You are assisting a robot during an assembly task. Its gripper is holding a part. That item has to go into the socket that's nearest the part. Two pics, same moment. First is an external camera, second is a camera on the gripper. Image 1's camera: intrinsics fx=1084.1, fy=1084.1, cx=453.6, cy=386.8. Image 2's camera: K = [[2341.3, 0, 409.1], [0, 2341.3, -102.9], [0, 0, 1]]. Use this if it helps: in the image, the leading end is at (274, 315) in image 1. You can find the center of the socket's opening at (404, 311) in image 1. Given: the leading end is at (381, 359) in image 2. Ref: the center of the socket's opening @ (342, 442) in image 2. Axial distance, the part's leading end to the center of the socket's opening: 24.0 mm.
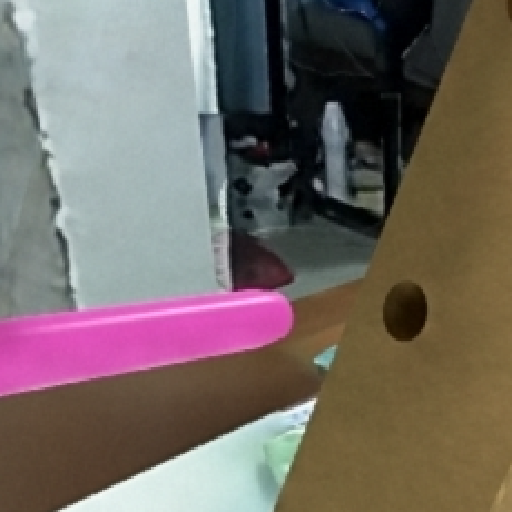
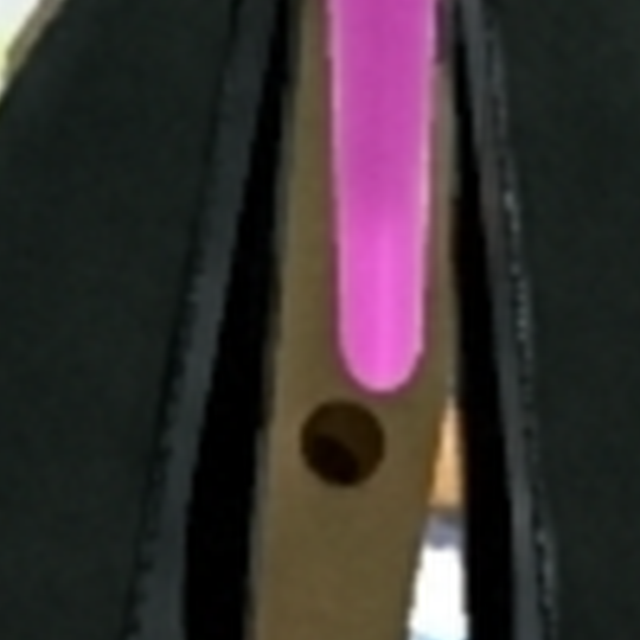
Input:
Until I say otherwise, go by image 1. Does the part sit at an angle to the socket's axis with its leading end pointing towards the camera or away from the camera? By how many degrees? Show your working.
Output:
If it were straight, the part would be seen about 49° from end-on
It's seen about 42° from end-on
Its back end leans 49 - 42 = 7° towards the camera, so its leading end points away from the camera
=> Away, 7°

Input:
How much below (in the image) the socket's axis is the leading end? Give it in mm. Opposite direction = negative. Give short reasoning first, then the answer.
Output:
Leading end at (274, 315), socket at (404, 311)
Gap along the axis ≈ 24.0 mm
Pushed straight in, it lands at (402, 327)
Its miss has a component of 16.5 px down in the image
Scale that way ≈ 6.96 px/mm
Offset = 16.5 / 6.96 = 2.4 mm
=> 2.4
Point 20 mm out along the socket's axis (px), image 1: (301, 299)
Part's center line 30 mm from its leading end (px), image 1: (81, 345)
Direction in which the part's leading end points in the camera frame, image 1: [0.53, -0.16, 0.83]
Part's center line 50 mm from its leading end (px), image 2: (381, 99)
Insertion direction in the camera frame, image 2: [-0.18, 0.43, 0.89]
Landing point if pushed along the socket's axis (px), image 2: (340, 419)
